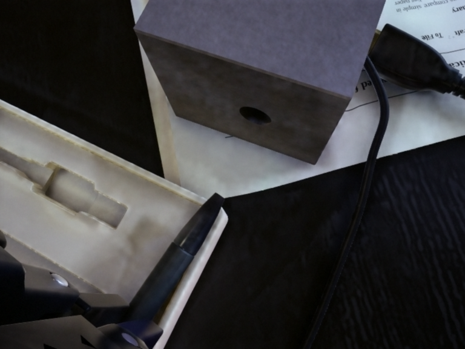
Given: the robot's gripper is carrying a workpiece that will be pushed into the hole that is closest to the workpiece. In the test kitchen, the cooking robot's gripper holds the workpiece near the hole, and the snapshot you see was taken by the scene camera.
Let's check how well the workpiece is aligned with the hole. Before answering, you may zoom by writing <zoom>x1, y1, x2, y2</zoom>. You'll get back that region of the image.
<zoom>80, 30, 370, 320</zoom>
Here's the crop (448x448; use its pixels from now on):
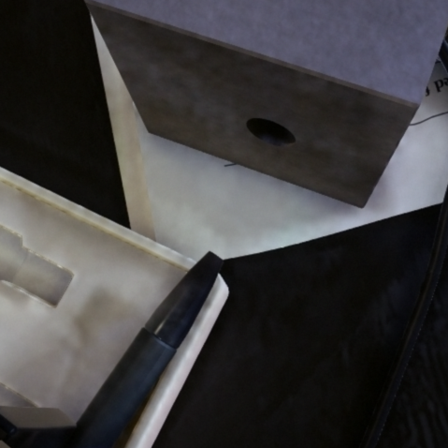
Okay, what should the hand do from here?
Tilt the workpiece's back end 12° to the right and 6° nearer to the camera, pivoting on its leading end. Shift the workpiece 1.6 mm further from the camera. Then slide it straight in.
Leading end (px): (216, 255)
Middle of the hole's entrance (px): (270, 132)
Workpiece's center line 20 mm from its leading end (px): (164, 331)
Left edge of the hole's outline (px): (246, 122)
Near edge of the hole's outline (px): (275, 122)
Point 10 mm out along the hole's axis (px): (255, 169)
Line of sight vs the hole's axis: 66°
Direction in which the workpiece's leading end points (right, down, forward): [0.56, -0.82, 0.13]
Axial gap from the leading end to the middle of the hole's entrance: 32.7 mm
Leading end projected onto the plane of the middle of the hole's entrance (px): (269, 129)
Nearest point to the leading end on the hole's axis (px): (218, 257)
